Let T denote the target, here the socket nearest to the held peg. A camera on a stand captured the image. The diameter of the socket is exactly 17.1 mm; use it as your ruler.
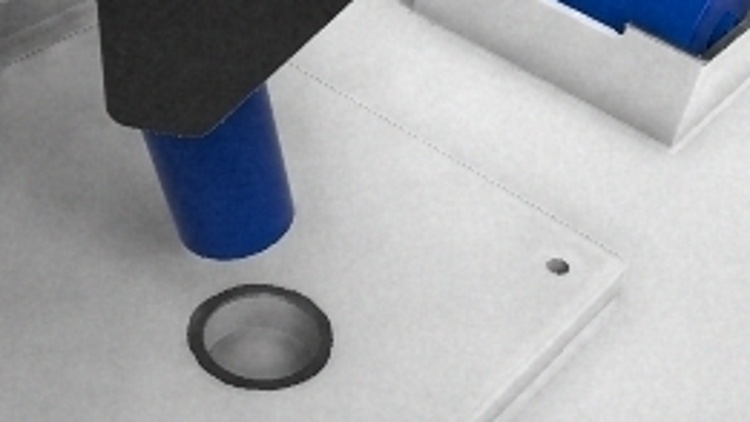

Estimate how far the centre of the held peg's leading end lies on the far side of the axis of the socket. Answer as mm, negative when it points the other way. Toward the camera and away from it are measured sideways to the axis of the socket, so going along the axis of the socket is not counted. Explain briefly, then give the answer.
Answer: Bottom at [236, 219], socket at [262, 335]
Gap along the axis ≈ 18.5 mm
Pushed straight in, it lands at [234, 313]
Its miss has a component of 20.2 px to the far side
Scale that way ≈ 4.97 px/mm
Offset = 20.2 / 4.97 = 4.1 mm
So: 4.1
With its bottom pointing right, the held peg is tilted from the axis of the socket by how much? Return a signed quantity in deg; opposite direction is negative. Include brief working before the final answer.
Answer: Bottom at [236, 219]
10 mm back along its center line: [219, 162]
If it were straight, that would be at [237, 160]
The difference has a component of 17.4 px left
At about 7.91 px/mm, that's 17.4 / 7.91 = 2.2 mm
Its top leans asin(2.2 / 10) = 13° that way, so its bottom points right
So: 13
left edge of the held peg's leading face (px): [177, 225]
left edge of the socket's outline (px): [202, 332]
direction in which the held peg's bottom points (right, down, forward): [0.10, 0.61, 0.79]
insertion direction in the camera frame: [-0.12, 0.64, 0.75]
